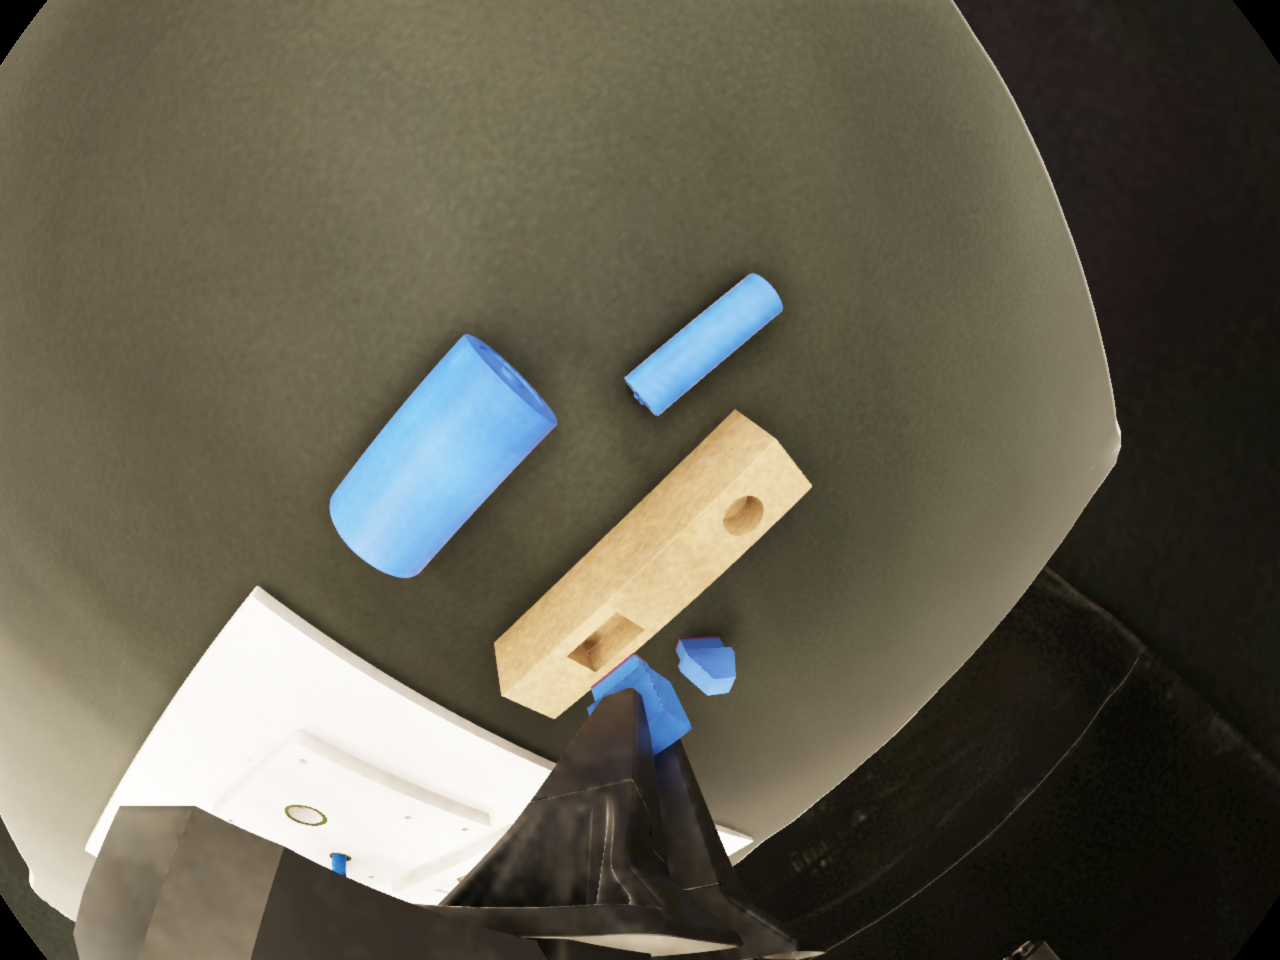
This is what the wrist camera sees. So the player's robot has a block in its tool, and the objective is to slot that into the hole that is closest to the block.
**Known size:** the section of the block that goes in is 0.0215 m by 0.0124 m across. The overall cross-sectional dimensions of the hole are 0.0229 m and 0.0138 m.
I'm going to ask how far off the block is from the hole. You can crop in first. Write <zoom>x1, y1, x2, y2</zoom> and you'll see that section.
<zoom>520, 540, 680, 700</zoom>
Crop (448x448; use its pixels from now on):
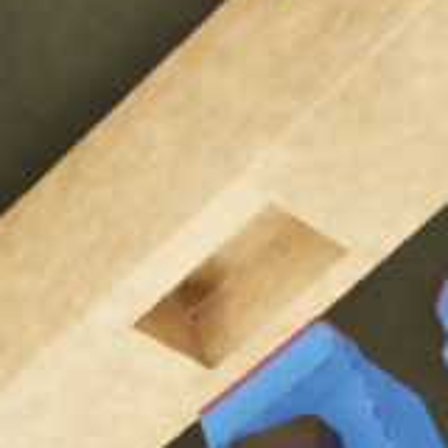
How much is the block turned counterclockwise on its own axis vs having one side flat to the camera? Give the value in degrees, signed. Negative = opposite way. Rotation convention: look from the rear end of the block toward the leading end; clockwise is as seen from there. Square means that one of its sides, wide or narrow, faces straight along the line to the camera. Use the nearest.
26
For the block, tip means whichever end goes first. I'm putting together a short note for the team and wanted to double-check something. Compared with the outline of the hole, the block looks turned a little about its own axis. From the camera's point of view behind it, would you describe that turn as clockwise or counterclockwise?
Clockwise
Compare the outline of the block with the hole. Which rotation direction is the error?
Clockwise
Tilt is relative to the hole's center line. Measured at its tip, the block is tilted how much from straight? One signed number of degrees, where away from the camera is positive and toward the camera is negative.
+5°
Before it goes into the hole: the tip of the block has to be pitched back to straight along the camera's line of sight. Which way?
Toward the lens
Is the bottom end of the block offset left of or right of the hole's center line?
Right
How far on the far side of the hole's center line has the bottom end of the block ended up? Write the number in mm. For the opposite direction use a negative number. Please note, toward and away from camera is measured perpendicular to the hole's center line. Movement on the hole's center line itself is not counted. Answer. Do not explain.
-2.0
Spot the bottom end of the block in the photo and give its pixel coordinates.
[281, 381]
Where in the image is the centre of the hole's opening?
[240, 289]
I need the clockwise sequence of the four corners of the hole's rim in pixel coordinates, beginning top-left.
[129, 326], [270, 200], [350, 251], [212, 370]
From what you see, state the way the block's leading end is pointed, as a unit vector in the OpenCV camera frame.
[-0.28, -0.36, 0.89]
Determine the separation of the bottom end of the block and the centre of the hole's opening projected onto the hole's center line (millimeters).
16.8 mm
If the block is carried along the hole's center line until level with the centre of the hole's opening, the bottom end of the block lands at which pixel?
[241, 276]
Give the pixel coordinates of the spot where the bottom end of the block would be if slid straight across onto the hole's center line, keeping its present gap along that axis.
[280, 395]
